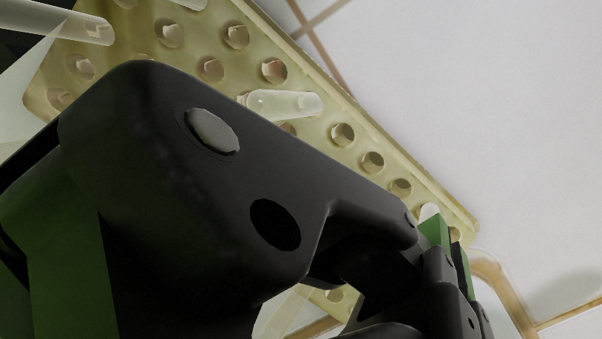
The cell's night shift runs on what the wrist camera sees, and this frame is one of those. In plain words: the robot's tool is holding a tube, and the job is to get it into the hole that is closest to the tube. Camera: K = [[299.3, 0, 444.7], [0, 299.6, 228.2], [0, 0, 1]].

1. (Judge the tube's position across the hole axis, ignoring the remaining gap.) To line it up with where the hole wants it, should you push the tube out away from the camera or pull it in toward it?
Push out

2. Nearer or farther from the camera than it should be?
nearer

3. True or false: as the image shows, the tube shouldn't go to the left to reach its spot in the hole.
False
